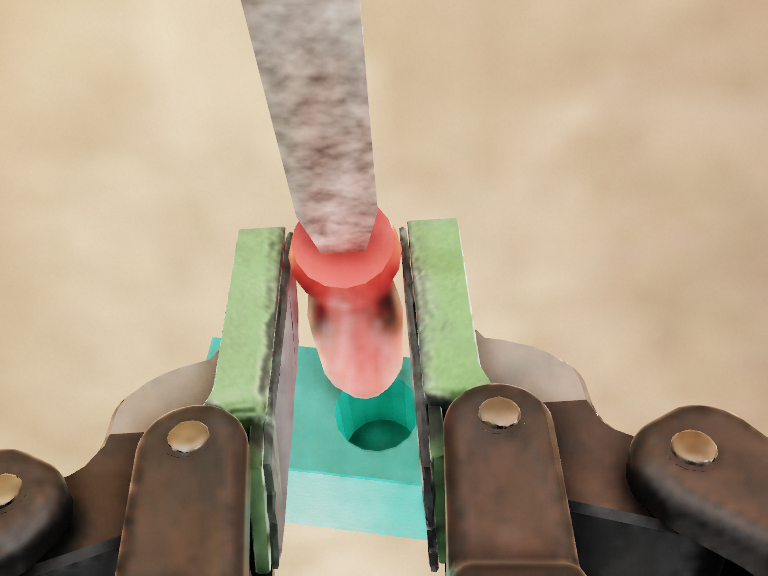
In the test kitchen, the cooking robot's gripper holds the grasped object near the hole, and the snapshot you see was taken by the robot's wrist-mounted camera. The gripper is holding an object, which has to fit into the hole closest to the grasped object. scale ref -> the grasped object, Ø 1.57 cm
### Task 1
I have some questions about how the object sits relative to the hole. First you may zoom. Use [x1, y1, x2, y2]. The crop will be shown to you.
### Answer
[150, 90, 550, 490]
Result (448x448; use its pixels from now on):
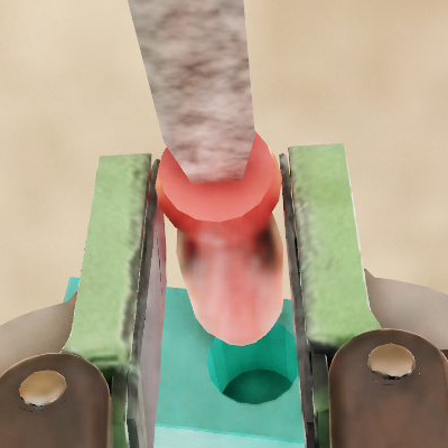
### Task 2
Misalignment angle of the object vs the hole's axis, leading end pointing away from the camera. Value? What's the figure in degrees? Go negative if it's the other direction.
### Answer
+9
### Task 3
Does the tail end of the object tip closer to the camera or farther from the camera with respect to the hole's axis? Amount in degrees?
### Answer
closer, 9°
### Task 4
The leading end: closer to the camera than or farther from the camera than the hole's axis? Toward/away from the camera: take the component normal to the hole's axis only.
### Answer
farther
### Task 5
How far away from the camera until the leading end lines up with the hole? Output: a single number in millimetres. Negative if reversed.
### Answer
-8.2
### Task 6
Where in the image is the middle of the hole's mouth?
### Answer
(253, 359)
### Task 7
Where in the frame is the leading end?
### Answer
(240, 313)
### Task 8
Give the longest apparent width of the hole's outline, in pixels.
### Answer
94 px
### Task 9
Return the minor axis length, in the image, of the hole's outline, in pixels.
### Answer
86 px
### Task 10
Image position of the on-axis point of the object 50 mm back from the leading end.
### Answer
(222, 207)
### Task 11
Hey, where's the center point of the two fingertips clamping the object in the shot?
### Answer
(225, 221)
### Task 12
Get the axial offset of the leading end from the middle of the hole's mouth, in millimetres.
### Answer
2.3 mm
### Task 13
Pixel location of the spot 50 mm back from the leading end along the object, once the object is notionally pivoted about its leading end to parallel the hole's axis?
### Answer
(217, 155)
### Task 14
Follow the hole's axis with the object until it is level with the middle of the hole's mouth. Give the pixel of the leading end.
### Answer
(241, 319)
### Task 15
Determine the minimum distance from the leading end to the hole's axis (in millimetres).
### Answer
8.3 mm
